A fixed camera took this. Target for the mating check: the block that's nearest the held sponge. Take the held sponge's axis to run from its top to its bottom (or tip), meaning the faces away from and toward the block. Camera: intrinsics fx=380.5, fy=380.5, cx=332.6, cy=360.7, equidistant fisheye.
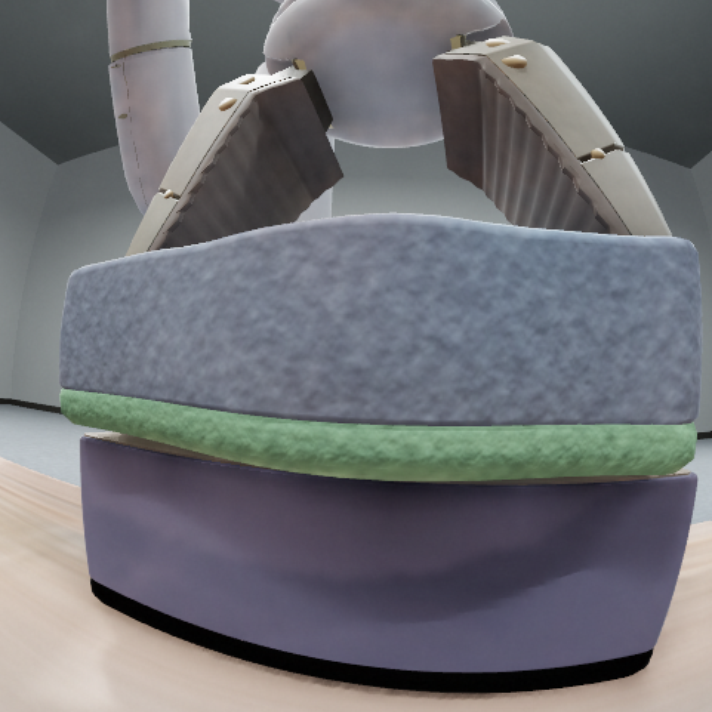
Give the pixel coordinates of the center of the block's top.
[375, 453]
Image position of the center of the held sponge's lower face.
[369, 426]
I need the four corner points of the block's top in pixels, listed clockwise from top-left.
[71, 432], [202, 425], [592, 444], [711, 472]
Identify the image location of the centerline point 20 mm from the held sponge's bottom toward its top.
[372, 333]
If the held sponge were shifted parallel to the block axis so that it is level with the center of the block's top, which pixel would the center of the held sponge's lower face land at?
[367, 454]
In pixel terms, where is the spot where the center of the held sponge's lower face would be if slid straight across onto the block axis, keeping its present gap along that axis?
[376, 426]
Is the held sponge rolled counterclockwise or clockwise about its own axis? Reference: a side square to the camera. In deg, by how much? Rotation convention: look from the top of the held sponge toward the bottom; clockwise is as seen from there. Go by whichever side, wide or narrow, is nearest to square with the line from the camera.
14 deg clockwise
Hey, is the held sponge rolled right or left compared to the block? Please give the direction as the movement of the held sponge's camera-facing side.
left
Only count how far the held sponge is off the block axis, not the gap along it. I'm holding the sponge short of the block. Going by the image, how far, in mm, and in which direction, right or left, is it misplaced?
1.5 mm, left
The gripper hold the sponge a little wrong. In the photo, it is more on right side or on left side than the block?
Left side
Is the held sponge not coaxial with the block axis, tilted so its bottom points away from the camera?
yes
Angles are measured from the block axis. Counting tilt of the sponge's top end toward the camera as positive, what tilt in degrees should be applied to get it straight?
-6°
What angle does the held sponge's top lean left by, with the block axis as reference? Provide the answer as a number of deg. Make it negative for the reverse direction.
0
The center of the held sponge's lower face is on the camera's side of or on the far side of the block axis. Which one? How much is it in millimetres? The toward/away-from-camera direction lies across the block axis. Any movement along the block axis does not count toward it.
Can't tell exactly from this view: somewhere between 5.0 mm to the camera's side and 6.0 mm to the far side. I'd look again from closer, or from another side.
